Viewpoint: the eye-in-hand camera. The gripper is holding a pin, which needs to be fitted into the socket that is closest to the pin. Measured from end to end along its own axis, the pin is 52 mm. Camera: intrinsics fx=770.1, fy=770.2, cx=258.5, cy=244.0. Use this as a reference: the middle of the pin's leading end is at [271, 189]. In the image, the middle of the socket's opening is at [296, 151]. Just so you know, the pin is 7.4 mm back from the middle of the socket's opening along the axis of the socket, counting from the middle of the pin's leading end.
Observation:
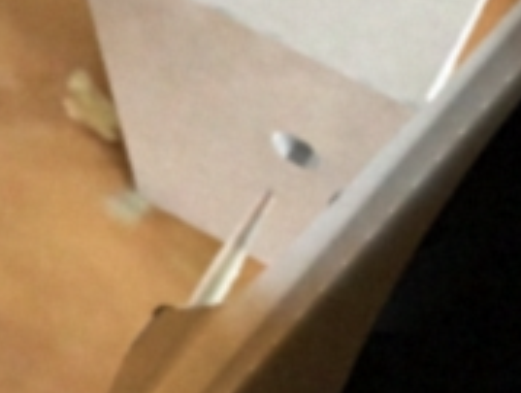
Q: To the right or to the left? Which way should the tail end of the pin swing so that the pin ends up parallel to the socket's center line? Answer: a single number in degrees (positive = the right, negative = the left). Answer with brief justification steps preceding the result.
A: Leading end at [271, 189]
20 mm back along its center line: [212, 289]
If it were straight, that would be at [210, 290]
The difference has a component of 0.4 px to the right
At about 6.4 px/mm, that's 0.4 / 6.4 = 0.1 mm
Its tail end leans asin(0.1 / 20) = 0° that way
Answer: 0
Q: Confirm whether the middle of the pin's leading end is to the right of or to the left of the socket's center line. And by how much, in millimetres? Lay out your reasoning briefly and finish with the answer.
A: Leading end at [271, 189], socket at [296, 151]
Gap along the axis ≈ 7.4 mm
Pushed straight in, it lands at [293, 154]
Its miss has a component of 1.5 px to the left
Scale that way ≈ 5.99 px/mm
Offset = 1.5 / 5.99 = 0.3 mm
Answer: Left, 0.3 mm
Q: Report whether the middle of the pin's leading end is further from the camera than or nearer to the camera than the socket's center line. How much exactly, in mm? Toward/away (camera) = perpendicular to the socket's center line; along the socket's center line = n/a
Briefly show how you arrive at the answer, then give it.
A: Leading end at [271, 189], socket at [296, 151]
Gap along the axis ≈ 7.4 mm
Pushed straight in, it lands at [293, 154]
Its miss has a component of 4.1 px further from the camera
Scale that way ≈ 2.59 px/mm
Offset = 4.1 / 2.59 = 1.6 mm
Answer: Further, 1.6 mm
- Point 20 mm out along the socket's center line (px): [237, 250]
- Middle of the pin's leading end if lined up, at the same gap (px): [275, 187]
